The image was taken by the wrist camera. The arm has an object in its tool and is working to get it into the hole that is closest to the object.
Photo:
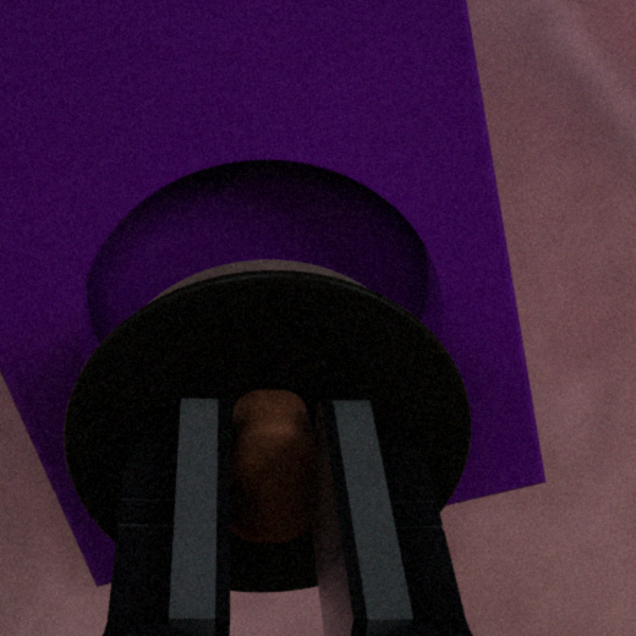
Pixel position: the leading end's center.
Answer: (264, 394)
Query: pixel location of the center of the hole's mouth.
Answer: (261, 331)
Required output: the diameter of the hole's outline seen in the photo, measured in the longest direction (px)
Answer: 365
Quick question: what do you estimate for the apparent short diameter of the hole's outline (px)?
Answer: 316
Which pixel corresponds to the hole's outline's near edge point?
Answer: (244, 160)
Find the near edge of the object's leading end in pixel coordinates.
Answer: (250, 257)
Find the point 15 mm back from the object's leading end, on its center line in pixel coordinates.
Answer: (268, 456)
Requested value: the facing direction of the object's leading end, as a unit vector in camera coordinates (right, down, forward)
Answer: [-0.03, -0.52, 0.85]
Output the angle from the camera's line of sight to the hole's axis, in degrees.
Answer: 30
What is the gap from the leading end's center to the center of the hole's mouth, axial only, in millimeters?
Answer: 12.5
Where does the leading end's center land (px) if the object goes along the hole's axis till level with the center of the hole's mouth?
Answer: (260, 354)
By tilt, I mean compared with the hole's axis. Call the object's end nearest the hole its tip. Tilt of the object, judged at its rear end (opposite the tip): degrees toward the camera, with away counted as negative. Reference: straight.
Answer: -4°
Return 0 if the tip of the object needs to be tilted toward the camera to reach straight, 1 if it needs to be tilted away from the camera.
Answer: 1
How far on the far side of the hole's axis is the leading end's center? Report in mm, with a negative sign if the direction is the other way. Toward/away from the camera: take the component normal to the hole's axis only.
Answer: 4.3
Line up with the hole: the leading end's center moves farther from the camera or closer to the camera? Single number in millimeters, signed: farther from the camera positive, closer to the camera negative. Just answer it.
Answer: -4.3
